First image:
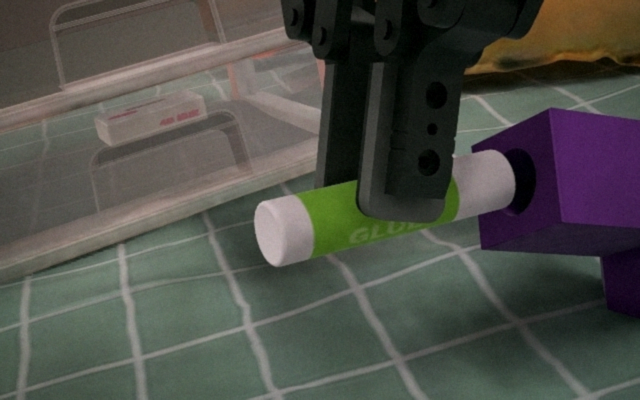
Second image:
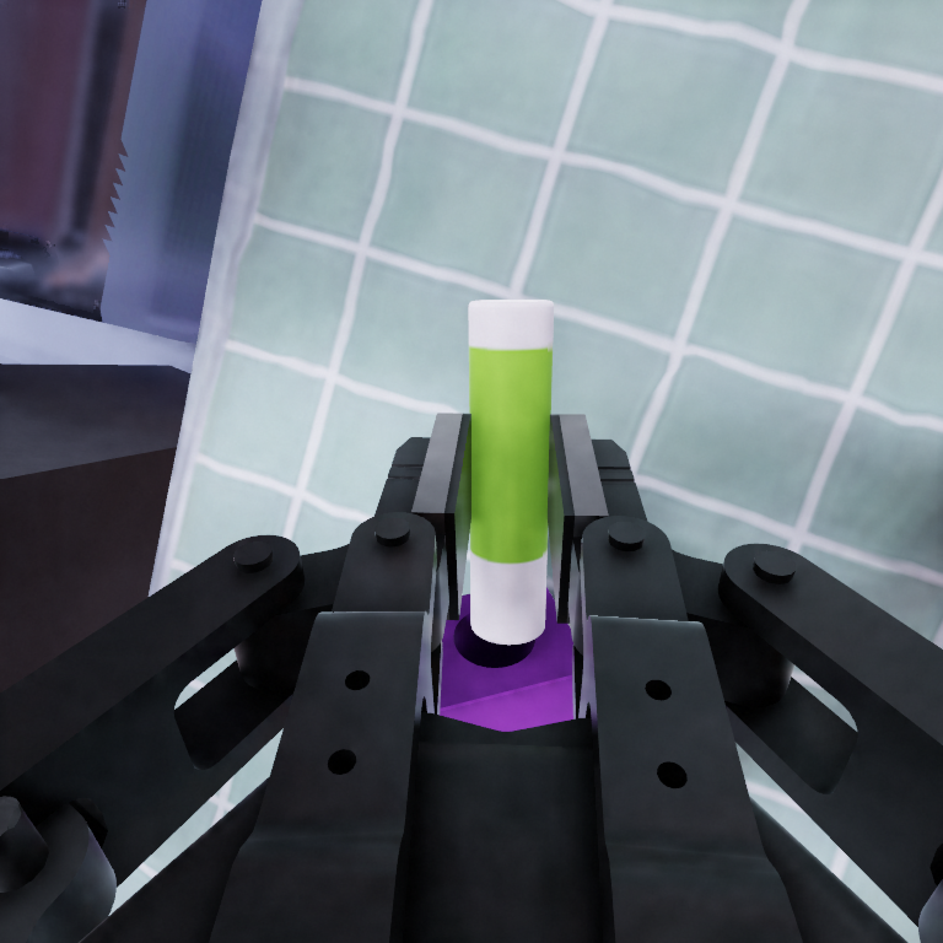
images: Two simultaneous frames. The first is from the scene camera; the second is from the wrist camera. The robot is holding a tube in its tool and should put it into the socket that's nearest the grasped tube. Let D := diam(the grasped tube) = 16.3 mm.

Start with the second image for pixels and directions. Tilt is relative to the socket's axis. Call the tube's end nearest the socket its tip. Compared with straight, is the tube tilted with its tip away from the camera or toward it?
It's tilted with its tip toward the camera.

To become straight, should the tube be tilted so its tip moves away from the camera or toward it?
It should be tilted so its tip moves away from the camera.

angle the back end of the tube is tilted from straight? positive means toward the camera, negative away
-16°

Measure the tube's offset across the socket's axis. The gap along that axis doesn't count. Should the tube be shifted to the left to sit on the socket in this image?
Yes
